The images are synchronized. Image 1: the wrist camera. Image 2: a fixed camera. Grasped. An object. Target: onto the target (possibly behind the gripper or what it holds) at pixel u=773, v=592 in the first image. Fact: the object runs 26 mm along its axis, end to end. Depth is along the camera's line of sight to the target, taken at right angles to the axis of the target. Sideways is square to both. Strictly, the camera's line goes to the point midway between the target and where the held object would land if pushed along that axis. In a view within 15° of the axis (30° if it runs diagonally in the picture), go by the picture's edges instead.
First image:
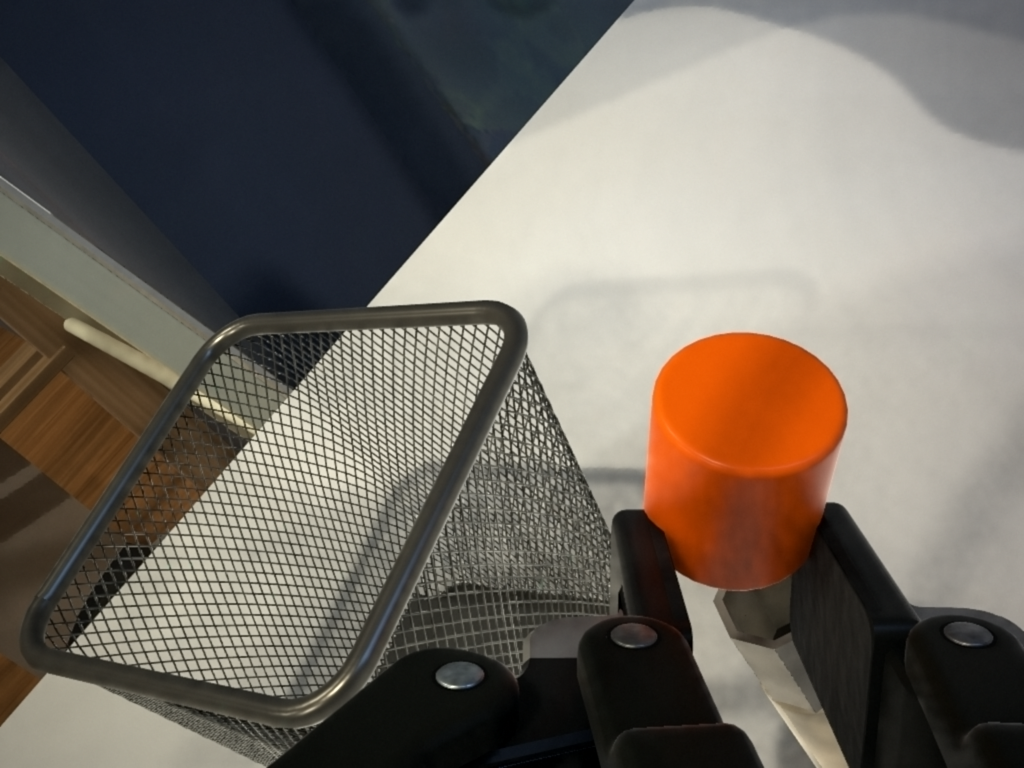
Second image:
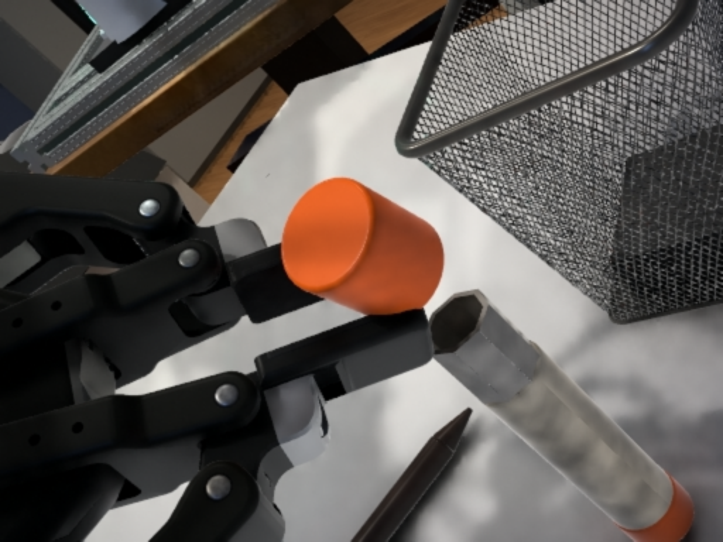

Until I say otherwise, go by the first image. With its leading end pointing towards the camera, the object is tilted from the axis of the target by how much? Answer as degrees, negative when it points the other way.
-10
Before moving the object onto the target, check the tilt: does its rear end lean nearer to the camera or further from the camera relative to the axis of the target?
Nearer
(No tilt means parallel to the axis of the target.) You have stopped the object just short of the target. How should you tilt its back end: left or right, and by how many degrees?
Left, 23°
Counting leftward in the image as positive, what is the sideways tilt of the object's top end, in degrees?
-23°
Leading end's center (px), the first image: [728, 520]
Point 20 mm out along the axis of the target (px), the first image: [729, 520]
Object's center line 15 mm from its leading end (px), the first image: [740, 454]
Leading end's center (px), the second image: [399, 269]
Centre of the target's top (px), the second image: [454, 321]
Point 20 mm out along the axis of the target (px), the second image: [400, 269]
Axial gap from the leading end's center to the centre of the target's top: 20 mm
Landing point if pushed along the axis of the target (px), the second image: [453, 321]
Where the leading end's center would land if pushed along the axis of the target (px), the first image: [773, 592]
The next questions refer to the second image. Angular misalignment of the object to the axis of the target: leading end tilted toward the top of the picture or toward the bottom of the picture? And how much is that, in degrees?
Up, 11 deg
